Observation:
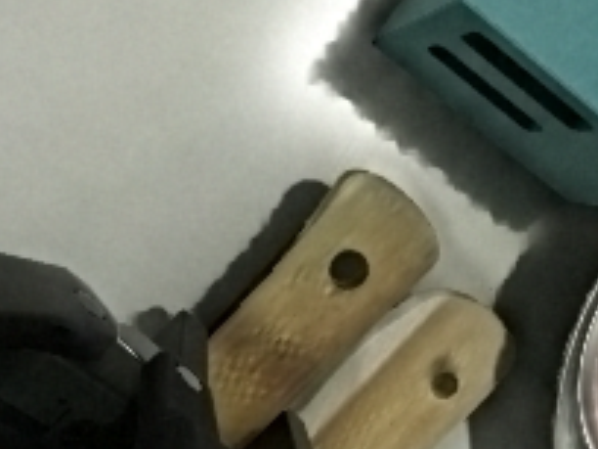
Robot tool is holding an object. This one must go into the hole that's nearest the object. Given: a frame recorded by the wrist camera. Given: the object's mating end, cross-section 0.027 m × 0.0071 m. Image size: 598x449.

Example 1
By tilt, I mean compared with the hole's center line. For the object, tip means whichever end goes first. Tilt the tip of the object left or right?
Left

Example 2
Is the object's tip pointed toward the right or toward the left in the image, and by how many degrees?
Toward the right, 8.3°
